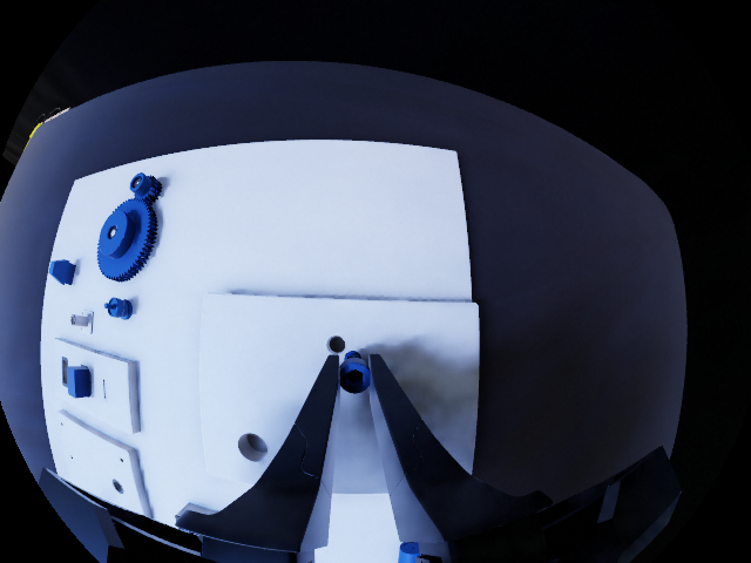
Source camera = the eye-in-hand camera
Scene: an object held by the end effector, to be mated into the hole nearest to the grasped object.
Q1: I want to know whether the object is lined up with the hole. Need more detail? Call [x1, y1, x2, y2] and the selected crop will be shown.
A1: [290, 300, 410, 420]
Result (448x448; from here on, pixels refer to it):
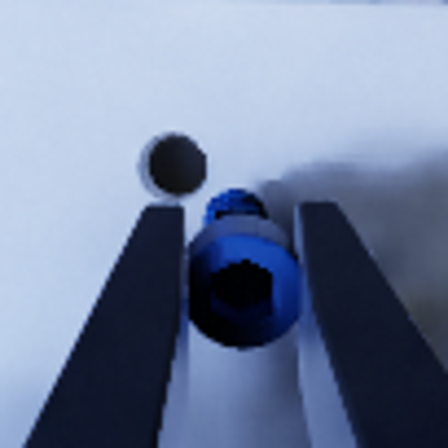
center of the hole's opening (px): (173, 167)
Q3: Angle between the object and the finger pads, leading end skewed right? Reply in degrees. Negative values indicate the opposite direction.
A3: 0
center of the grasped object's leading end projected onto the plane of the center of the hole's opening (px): (235, 216)
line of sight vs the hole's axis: 4 degrees
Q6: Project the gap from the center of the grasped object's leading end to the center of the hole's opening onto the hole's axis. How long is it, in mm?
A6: Hard to tell from nearly end-on: roughly 0 to 9 mm. A look from the side would help.
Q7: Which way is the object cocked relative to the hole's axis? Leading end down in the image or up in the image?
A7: up
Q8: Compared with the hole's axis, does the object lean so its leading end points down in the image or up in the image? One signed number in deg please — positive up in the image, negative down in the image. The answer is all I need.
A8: 12
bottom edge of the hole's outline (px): (172, 201)
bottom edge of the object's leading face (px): (235, 248)
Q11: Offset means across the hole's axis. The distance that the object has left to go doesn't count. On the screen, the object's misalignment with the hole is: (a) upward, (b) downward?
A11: (b) downward
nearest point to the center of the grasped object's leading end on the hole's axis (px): (171, 167)
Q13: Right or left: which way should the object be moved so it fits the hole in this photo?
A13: left
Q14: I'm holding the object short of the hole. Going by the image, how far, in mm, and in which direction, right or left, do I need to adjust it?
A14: 8.1 mm, left
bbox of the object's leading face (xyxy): [203, 187, 267, 248]
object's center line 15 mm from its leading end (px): (239, 253)
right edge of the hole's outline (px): (207, 167)
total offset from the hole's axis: 10.3 mm
